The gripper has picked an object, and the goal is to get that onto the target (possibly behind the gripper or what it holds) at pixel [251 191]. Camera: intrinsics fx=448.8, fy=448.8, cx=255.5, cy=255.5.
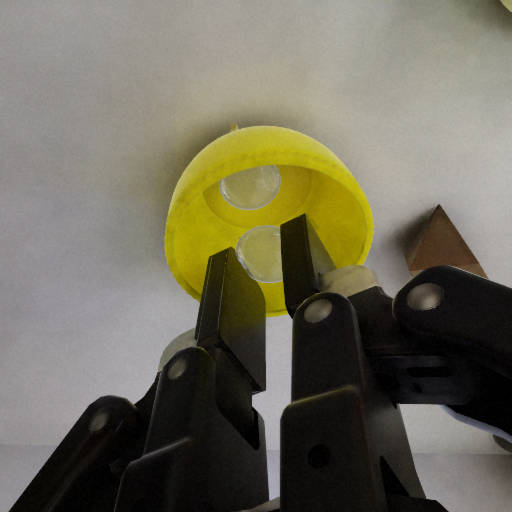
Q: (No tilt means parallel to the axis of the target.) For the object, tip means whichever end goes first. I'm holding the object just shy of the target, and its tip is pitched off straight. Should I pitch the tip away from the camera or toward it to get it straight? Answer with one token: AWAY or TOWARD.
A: TOWARD
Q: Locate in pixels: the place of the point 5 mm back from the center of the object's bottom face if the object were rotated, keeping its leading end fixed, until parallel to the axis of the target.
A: [269, 260]
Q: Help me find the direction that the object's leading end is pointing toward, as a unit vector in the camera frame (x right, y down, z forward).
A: [-0.05, -0.63, 0.78]
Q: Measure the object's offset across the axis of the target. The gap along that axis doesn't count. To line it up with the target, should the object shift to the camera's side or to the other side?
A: the camera's side
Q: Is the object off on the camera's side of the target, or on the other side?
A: the other side
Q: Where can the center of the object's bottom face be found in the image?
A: [267, 249]
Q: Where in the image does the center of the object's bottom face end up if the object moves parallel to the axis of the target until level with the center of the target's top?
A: [260, 211]
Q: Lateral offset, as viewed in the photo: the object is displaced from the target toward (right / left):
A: Right
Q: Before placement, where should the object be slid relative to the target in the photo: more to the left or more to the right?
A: It should be slid more to the left.
